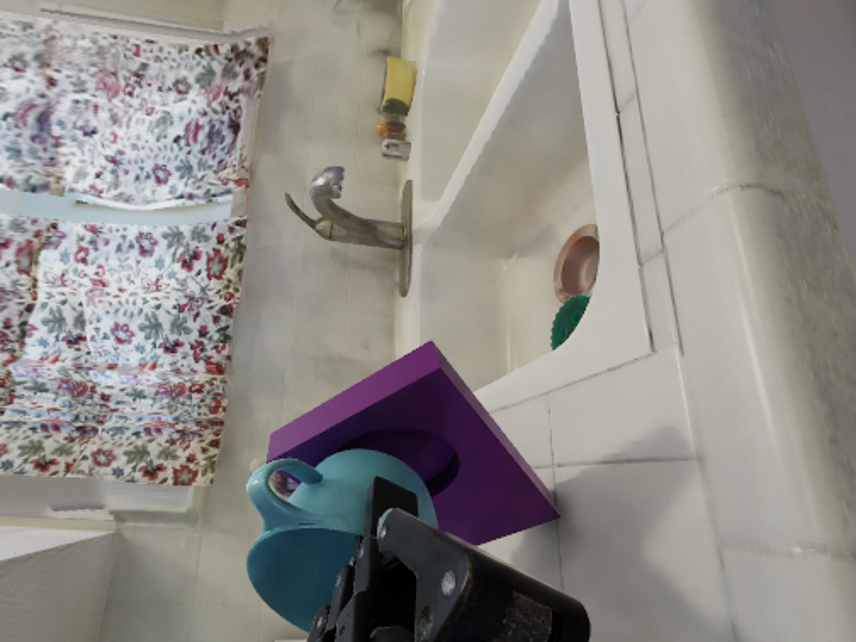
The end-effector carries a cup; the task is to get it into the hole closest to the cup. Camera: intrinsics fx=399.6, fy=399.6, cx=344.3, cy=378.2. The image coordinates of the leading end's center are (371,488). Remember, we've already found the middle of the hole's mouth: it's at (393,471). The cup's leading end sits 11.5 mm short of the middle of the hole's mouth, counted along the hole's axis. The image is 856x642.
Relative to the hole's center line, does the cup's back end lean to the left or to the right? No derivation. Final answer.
left

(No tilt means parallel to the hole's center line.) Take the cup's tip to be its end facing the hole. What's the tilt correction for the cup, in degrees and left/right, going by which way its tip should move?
14° left

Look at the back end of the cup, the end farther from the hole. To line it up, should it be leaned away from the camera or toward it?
Away
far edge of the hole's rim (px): (396,507)
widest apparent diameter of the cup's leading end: 112 px
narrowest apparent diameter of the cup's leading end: 74 px
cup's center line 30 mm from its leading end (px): (360,531)
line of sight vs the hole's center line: 54 deg
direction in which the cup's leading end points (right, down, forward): [0.24, -0.54, 0.81]
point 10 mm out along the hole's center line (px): (395,485)
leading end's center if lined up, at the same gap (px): (395,487)
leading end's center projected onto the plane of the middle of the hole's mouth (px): (369,472)
